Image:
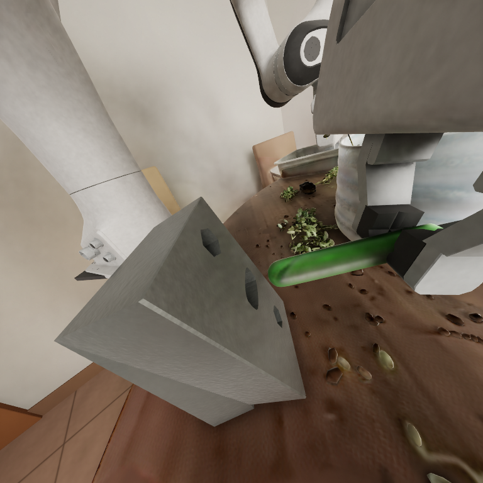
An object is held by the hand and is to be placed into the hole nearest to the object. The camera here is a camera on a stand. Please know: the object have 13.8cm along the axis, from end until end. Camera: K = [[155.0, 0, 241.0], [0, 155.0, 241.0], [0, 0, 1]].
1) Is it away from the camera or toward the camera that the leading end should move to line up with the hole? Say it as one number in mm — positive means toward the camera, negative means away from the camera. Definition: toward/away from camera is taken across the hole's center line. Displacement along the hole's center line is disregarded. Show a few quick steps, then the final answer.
Leading end at [268, 275], hole at [251, 287]
Gap along the axis ≈ 7.8 mm
Pushed straight in, it lands at [255, 280]
Its miss has a component of 6.2 px away from the camera
Scale that way ≈ 0.65 px/mm
Offset = 6.2 / 0.65 = 9.5 mm
Final answer: 9.5

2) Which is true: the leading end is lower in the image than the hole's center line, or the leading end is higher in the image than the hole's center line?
higher

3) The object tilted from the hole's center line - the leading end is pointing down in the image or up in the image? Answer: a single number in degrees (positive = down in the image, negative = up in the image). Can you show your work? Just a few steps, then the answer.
Leading end at [268, 275]
50 mm back along its center line: [378, 250]
If it were straight, that would be at [373, 235]
The difference has a component of 16.7 px down in the image
At about 2.44 px/mm, that's 16.7 / 2.44 = 6.8 mm
Its back end leans asin(6.8 / 50) = 8° that way, so its leading end points up in the image
Final answer: -8

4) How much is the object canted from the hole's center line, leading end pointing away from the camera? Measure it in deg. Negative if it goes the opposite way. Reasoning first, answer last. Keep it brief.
Leading end at [268, 275]
50 mm back along its center line: [378, 250]
If it were straight, that would be at [373, 235]
The difference has a component of 2.7 px away from the camera
At about 0.95 px/mm, that's 2.7 / 0.95 = 2.8 mm
Its back end leans asin(2.8 / 50) = 3° that way, so its leading end points toward the camera
Final answer: -3
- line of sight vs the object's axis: 80 degrees
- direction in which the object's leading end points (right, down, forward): [-0.91, 0.29, 0.29]
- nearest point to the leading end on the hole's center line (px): [266, 281]
